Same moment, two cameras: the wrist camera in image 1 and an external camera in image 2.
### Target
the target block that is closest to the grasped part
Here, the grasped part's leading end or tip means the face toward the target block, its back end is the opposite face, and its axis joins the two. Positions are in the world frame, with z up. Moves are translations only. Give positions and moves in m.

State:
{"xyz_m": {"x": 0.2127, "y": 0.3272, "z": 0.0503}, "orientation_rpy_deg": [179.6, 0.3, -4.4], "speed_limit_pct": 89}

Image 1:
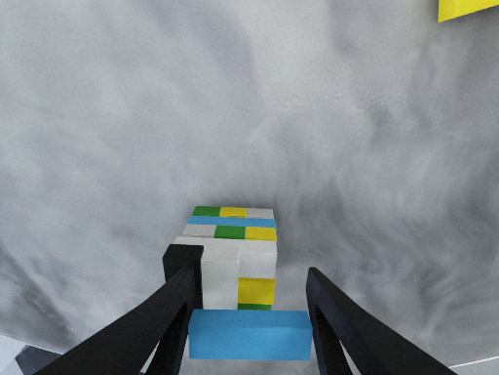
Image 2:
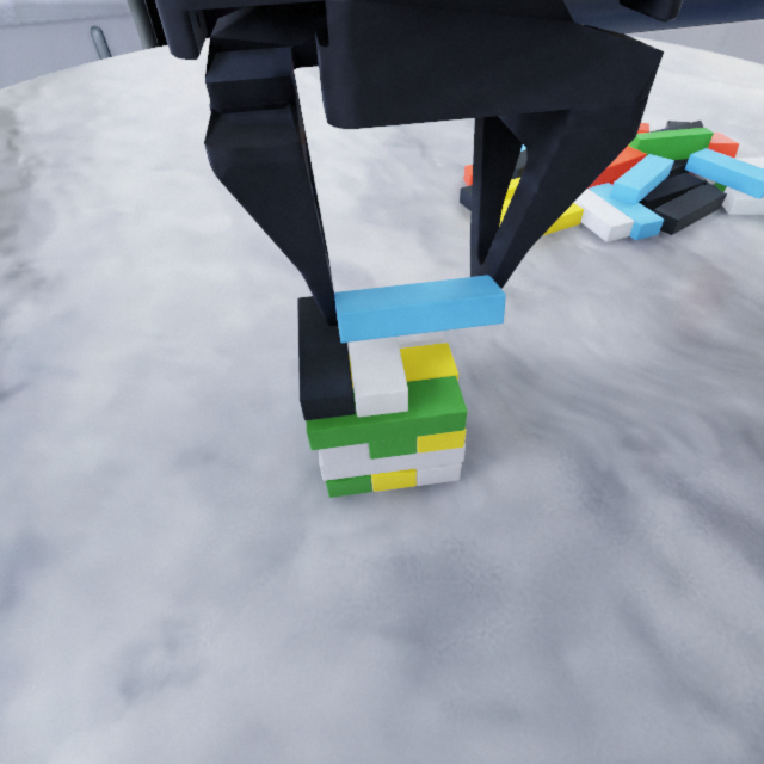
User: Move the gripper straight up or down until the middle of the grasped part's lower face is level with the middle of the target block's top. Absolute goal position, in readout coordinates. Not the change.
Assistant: {"x": 0.2127, "y": 0.3272, "z": 0.0327}
